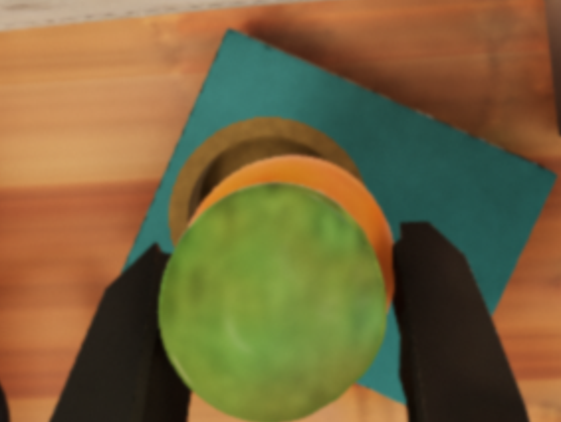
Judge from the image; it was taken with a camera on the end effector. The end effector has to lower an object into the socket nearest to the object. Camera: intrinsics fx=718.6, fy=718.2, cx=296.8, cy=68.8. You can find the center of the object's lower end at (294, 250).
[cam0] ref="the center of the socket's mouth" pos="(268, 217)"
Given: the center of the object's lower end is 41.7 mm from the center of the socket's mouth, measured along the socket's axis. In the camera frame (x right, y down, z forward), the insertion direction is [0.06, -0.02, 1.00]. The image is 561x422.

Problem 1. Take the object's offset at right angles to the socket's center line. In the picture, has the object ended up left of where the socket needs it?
No

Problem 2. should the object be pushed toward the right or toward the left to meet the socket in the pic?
toward the left

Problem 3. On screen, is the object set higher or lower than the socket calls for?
higher

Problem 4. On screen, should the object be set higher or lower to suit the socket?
lower

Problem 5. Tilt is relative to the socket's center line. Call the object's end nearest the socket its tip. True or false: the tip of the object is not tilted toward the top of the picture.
True

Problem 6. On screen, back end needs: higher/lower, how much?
Lower, 6°
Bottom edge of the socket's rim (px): (268, 299)
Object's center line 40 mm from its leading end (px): (275, 300)
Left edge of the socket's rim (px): (187, 216)
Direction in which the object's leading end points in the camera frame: [0.07, 0.08, 0.99]
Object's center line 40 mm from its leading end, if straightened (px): (275, 328)
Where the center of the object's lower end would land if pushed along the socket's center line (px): (306, 205)
